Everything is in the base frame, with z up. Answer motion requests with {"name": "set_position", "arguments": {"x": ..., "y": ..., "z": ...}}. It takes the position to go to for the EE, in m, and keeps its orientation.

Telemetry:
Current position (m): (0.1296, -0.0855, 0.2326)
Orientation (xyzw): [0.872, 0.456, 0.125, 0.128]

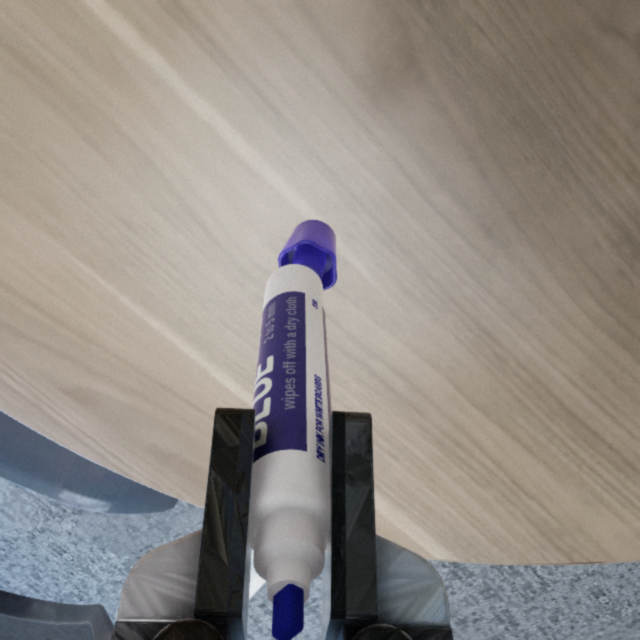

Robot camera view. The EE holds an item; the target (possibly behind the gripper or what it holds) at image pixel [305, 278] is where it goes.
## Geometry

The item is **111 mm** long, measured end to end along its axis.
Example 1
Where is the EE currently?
(0.1296, -0.0855, 0.2326)
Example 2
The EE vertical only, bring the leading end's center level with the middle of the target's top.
{"name": "set_position", "arguments": {"x": 0.1296, "y": -0.0855, "z": 0.2252}}
